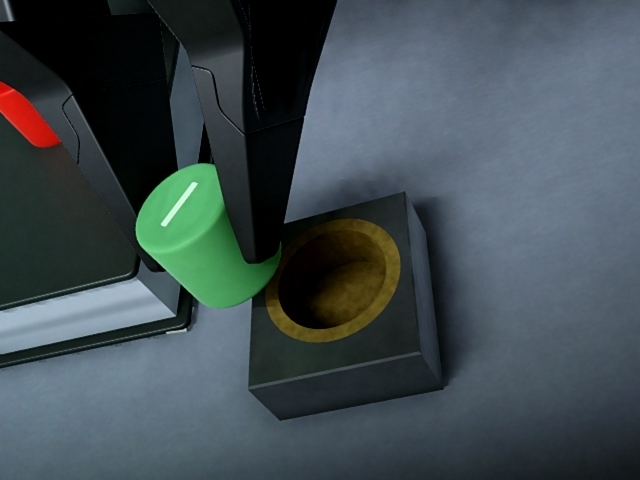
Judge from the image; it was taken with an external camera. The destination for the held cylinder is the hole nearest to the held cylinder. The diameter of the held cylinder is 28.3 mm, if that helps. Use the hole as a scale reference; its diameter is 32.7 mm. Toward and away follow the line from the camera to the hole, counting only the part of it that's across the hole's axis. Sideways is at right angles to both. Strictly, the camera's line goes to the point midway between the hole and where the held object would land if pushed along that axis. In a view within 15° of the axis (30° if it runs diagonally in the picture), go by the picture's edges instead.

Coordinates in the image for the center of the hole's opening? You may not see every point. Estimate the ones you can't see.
(331, 277)
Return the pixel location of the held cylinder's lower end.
(238, 266)
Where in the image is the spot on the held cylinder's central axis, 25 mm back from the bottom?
(187, 212)
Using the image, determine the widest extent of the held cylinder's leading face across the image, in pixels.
103 px
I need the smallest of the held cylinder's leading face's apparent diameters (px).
67 px
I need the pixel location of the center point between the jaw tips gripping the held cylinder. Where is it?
(220, 263)
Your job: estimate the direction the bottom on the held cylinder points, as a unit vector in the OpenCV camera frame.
[0.46, 0.57, 0.68]
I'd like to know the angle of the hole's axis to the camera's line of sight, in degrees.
40°
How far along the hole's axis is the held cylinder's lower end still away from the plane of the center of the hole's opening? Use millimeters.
15.1 mm
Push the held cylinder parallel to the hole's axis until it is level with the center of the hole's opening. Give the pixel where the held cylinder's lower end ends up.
(261, 294)
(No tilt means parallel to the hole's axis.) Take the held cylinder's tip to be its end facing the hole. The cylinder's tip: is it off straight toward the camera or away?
Toward, by 5°.
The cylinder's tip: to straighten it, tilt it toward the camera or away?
Away, by 5°.
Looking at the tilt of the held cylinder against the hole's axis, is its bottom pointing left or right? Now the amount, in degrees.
right, 3°
